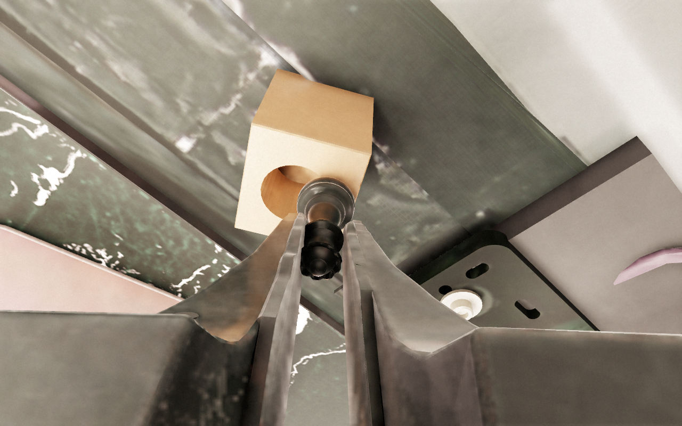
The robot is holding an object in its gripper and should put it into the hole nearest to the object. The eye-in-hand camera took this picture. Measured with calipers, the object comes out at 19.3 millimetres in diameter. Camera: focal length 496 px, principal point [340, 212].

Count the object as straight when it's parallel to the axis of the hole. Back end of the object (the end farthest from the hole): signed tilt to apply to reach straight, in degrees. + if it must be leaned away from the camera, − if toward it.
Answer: 10°

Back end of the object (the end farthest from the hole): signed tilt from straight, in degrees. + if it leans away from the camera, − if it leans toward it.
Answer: -10°

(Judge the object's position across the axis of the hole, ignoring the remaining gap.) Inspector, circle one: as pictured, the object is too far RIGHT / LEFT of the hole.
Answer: Right

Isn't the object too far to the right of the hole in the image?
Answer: Yes
